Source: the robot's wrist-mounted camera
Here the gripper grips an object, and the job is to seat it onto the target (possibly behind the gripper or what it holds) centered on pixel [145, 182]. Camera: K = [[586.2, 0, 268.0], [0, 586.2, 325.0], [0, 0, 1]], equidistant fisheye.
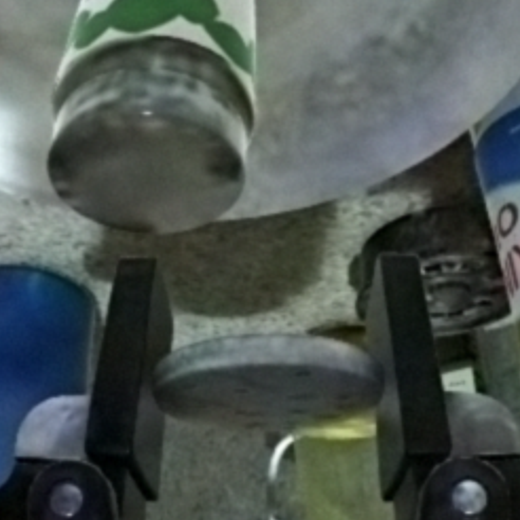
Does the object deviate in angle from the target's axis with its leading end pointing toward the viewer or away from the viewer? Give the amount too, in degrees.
0°

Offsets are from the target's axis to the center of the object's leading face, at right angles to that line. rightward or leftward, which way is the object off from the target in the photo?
rightward
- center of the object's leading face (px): (267, 376)
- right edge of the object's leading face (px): (379, 378)
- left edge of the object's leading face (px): (151, 373)
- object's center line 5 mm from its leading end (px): (268, 405)
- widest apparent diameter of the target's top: 200 px
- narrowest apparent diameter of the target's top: 122 px
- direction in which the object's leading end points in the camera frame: [-0.01, -0.91, 0.41]
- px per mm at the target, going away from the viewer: 3.0
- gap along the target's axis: 4.16 cm
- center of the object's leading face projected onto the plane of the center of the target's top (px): (262, 179)
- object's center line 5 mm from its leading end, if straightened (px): (268, 405)
